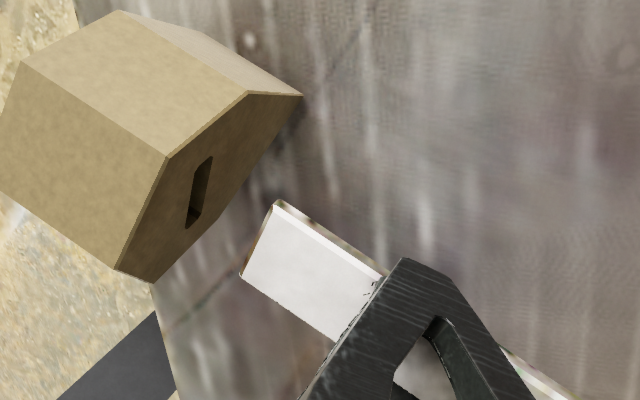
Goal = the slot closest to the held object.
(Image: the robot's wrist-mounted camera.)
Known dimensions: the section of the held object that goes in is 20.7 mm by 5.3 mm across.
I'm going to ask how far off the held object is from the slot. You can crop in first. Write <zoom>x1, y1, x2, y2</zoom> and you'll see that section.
<zoom>140, 70, 420, 350</zoom>
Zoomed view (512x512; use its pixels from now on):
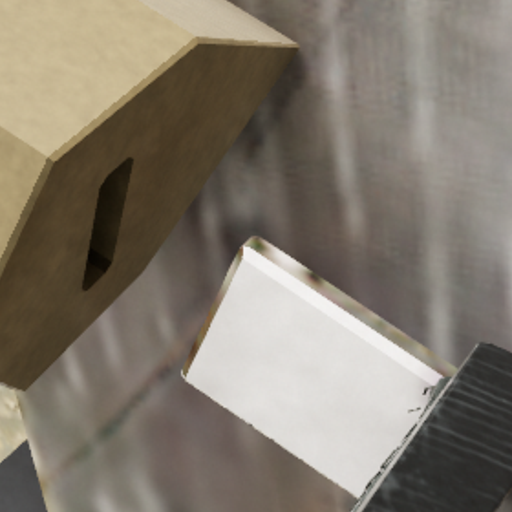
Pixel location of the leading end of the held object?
(211, 302)
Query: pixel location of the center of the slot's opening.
(106, 227)
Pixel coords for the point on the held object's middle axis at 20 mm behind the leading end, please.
(357, 400)
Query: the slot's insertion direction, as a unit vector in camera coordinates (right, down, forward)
[-0.83, -0.53, 0.14]
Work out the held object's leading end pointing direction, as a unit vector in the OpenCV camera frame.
[-0.83, -0.55, 0.06]
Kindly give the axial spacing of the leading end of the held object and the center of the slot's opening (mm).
15 mm
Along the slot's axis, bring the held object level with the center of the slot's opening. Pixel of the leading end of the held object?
(104, 231)
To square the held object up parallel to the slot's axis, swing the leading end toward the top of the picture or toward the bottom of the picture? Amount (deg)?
0 degrees
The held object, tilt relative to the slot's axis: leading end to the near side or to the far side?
near side
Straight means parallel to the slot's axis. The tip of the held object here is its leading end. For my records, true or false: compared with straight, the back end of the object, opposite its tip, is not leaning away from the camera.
False
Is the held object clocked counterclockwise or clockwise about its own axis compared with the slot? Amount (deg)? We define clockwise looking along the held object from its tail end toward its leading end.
clockwise, 18 degrees
